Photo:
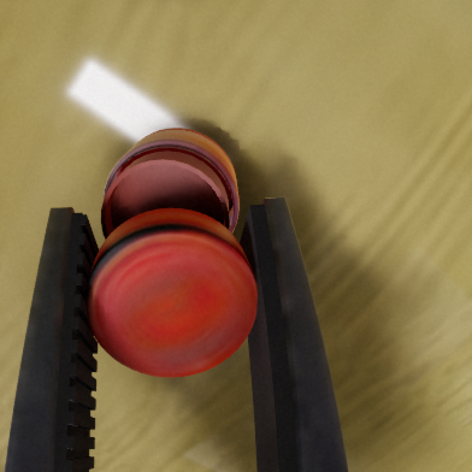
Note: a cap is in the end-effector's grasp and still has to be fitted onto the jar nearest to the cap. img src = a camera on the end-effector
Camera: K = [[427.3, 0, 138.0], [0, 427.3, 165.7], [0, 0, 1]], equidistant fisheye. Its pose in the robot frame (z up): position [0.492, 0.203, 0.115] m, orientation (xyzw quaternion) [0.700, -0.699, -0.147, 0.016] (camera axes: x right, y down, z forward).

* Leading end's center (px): (170,283)
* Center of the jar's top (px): (164,223)
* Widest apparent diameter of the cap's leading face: 157 px
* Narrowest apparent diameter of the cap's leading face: 141 px
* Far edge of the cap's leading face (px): (151,347)
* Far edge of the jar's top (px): (148,278)
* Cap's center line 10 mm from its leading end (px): (171,305)
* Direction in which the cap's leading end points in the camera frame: [0.06, -0.16, 0.99]
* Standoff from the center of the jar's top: 5 mm
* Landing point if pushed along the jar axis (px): (173,273)
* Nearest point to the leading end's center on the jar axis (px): (160,232)
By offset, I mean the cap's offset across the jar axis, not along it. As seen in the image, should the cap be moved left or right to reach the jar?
Left
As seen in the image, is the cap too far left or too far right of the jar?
Too far right
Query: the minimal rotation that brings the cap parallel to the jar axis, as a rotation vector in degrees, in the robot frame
[-7, -4, 0]
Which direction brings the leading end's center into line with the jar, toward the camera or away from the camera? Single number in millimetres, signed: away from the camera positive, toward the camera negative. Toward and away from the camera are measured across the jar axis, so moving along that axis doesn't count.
-11
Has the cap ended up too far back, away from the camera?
Yes
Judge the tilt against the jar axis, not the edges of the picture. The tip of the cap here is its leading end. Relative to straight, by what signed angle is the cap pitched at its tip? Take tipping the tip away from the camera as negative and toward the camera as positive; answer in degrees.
-5.9°
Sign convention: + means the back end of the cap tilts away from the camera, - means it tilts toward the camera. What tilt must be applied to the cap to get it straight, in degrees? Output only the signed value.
+5.9
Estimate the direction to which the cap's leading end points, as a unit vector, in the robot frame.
[-0.07, 0.13, -0.99]
